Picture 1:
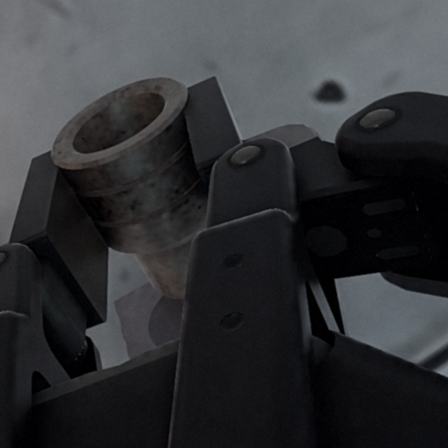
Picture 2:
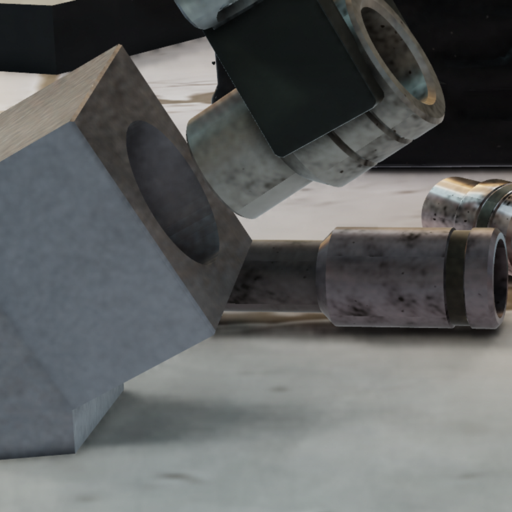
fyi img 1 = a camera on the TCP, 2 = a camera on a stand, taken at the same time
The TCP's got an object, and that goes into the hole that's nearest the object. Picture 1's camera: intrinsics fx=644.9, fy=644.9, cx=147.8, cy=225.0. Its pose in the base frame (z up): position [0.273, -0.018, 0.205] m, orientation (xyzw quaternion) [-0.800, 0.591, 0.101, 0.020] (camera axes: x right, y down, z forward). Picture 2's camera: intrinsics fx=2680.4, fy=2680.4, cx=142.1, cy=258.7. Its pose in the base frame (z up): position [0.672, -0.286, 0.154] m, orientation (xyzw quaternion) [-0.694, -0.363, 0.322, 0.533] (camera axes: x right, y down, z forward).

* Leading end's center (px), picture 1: (195, 264)
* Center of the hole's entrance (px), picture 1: (205, 305)
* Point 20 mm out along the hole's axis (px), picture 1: (171, 244)
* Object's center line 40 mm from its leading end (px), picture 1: (121, 128)
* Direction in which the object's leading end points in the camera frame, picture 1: [0.42, 0.73, 0.53]
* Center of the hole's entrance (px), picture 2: (173, 192)
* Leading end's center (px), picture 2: (221, 169)
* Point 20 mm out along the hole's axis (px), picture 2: (258, 144)
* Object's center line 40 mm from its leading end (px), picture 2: (387, 58)
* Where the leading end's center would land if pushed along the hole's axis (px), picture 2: (171, 198)
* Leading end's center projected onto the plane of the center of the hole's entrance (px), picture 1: (215, 300)
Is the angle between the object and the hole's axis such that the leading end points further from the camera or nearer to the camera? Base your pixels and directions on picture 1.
Further
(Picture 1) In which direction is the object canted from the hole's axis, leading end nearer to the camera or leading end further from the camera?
Further
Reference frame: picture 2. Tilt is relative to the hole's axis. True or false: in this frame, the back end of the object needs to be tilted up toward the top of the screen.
False
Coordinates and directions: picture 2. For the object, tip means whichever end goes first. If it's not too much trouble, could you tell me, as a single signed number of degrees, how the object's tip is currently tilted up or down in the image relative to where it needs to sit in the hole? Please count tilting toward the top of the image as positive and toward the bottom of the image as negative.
-4°
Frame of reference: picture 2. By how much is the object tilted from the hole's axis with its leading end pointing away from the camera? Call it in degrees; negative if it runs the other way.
1
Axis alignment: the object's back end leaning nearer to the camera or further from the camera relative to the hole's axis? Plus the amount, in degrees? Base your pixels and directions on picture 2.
Nearer, 1 deg
